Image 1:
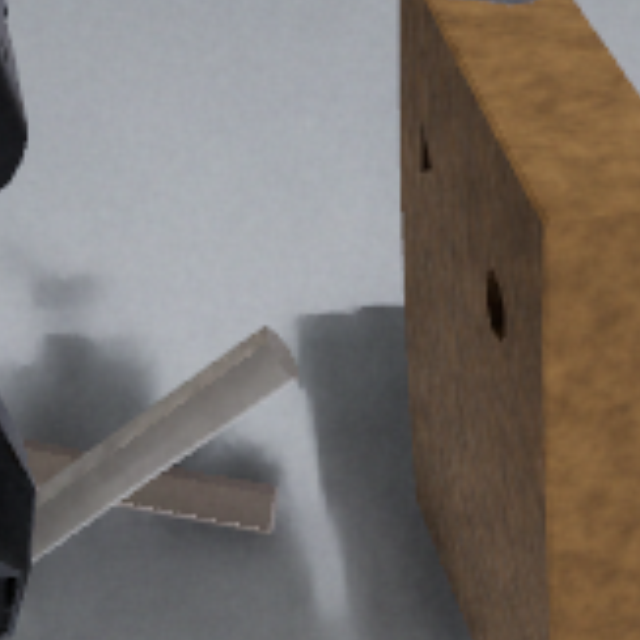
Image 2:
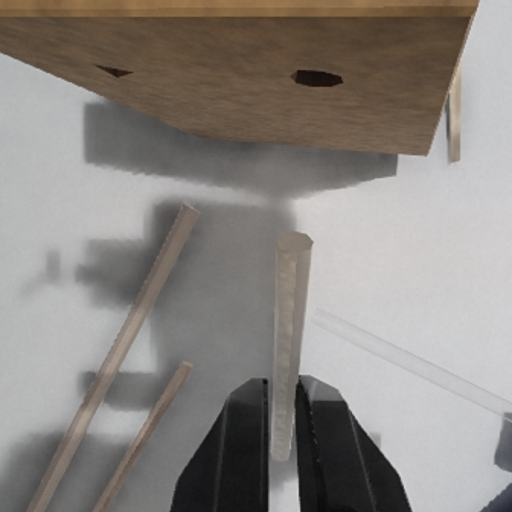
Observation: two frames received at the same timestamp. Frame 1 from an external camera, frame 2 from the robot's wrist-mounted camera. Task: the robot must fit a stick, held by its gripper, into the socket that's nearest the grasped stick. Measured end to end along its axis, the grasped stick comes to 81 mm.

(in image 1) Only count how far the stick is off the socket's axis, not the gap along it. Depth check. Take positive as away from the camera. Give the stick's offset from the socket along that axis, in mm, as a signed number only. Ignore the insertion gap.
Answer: +1.1
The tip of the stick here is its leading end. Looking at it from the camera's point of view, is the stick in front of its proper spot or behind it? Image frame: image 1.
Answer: behind
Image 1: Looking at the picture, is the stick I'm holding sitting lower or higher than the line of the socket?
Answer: lower
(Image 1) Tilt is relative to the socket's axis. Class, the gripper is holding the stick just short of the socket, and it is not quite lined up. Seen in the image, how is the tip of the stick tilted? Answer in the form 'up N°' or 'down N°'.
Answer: up 22°
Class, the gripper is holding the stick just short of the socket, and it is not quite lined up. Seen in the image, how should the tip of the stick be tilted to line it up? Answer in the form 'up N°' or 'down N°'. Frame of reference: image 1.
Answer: down 22°
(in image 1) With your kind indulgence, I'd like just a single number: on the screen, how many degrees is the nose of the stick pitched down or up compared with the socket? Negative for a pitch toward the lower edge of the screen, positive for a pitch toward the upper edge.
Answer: +22°
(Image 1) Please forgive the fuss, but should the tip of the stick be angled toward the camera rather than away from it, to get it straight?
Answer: No
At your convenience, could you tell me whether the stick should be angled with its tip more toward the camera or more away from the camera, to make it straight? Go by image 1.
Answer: Away
